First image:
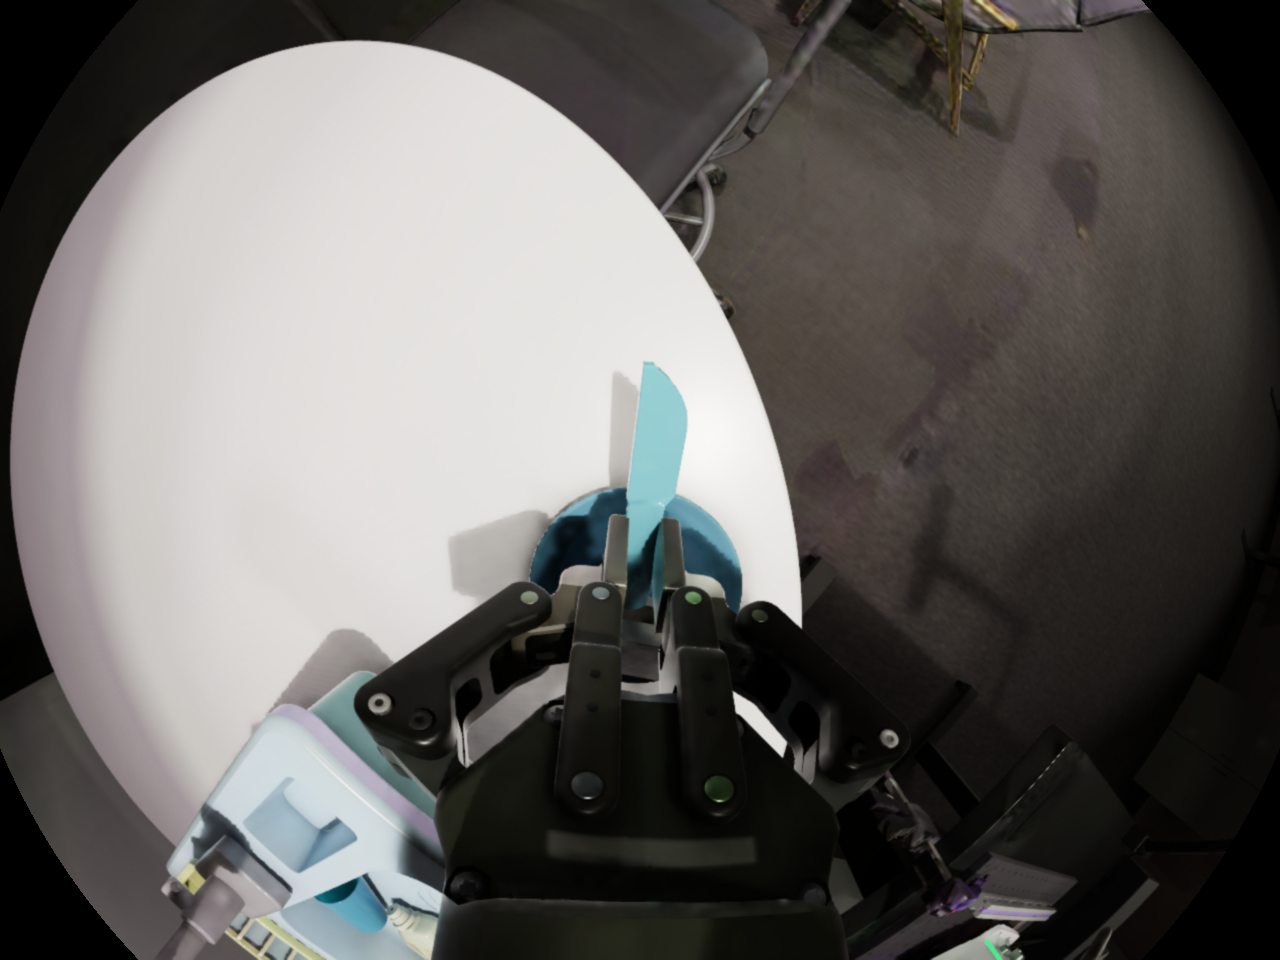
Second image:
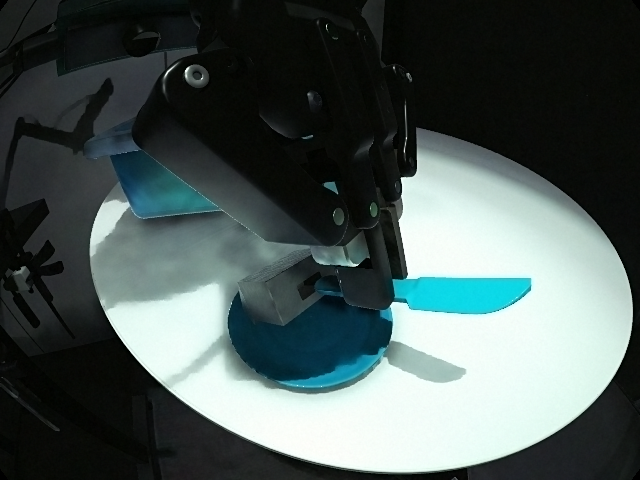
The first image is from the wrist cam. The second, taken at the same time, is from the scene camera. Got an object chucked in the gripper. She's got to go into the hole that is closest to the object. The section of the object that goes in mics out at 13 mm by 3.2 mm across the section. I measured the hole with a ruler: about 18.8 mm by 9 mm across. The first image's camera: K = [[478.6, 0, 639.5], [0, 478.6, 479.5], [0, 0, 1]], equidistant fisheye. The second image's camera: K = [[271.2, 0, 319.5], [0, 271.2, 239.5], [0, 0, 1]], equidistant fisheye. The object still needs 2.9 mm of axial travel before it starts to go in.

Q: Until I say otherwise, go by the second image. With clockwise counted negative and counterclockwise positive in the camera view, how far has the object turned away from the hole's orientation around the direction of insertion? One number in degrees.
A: +11°

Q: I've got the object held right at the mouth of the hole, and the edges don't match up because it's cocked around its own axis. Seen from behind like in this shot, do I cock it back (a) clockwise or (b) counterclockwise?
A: a

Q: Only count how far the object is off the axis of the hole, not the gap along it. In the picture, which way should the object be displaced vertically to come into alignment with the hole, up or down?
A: Down

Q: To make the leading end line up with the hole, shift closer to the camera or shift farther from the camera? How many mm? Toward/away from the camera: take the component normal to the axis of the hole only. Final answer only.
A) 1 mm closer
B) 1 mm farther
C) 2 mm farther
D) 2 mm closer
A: D

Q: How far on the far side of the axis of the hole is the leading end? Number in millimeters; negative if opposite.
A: 2

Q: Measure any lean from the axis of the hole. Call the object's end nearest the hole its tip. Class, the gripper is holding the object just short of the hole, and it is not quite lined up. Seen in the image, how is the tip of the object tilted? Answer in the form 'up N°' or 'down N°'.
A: up 4°

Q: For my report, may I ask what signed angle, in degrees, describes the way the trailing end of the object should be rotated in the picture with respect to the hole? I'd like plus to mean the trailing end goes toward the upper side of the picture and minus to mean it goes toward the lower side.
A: +4°

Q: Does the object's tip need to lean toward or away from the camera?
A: It needs to lean away from the camera.

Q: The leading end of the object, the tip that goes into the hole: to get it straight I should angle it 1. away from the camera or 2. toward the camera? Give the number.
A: 1

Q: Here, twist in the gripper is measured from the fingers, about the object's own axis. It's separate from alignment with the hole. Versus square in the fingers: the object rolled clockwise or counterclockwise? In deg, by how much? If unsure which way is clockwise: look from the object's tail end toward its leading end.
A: Counterclockwise, 4 degrees

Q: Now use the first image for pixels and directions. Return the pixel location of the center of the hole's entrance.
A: (634, 612)

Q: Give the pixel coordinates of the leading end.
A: (630, 607)

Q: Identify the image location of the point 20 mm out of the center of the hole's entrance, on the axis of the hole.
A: (640, 583)

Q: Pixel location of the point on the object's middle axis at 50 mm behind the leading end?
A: (644, 512)

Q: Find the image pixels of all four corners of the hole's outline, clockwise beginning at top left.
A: (614, 599), (658, 607), (655, 625), (610, 616)

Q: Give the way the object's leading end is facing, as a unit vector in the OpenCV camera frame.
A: [-0.11, 0.82, 0.55]

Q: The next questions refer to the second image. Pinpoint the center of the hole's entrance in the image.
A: (311, 285)

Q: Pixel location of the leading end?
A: (317, 283)

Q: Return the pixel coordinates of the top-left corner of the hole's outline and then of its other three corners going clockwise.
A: (296, 286), (319, 270), (324, 284), (302, 301)

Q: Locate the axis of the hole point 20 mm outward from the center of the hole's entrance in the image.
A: (338, 285)

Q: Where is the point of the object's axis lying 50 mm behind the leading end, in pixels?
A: (403, 290)

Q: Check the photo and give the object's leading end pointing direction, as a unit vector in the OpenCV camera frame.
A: [-0.74, 0.04, 0.67]

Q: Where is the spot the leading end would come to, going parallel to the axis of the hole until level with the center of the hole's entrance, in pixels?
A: (313, 283)

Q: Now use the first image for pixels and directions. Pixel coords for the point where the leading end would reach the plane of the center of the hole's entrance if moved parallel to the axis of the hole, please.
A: (629, 611)
